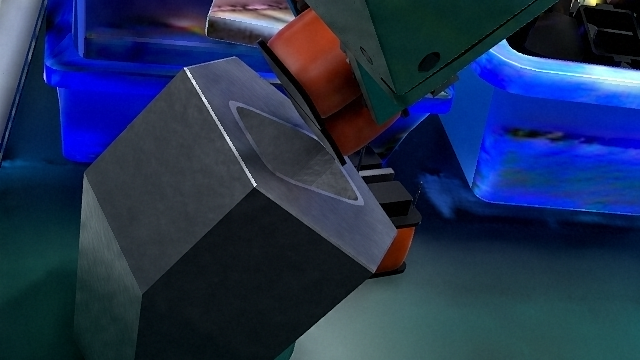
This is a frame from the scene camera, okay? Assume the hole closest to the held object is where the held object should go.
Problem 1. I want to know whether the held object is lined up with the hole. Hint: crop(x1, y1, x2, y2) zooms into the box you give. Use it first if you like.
crop(90, 20, 400, 330)
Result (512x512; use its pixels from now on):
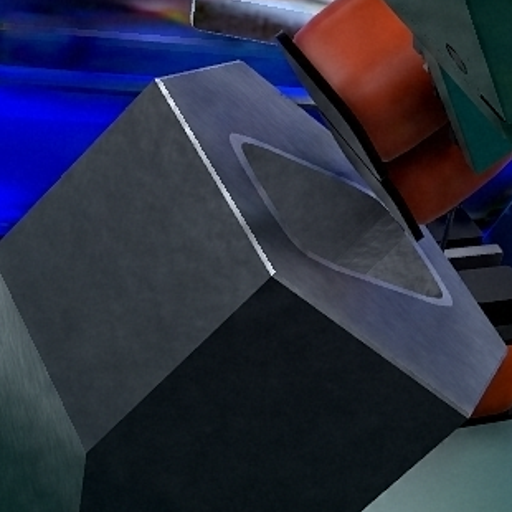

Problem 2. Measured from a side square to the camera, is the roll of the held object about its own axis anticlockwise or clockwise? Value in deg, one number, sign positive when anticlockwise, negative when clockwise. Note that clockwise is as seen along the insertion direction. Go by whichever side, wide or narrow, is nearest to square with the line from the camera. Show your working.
Across its leading end, its midline runs from [310, 99] to [388, 192]
Square to the camera, that would run from [304, 85] to [392, 202]
So it's rolled about 34° clockwise
Final answer: -34

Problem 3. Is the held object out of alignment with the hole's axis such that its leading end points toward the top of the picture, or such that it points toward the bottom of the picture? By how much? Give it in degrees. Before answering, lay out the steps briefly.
Leading end at [348, 144]
10 mm back along its center line: [388, 114]
If it were straight, that would be at [383, 110]
The difference has a component of 6.0 px toward the bottom of the picture
At about 5.03 px/mm, that's 6.0 / 5.03 = 1.2 mm
Its rear end leans asin(1.2 / 10) = 7° that way, so its leading end points toward the top of the picture
Final answer: 7° up

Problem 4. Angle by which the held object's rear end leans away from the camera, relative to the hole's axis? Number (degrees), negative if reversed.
+20
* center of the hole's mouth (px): [346, 223]
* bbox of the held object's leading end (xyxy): [267, 27, 421, 250]
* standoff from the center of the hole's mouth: 12.4 mm
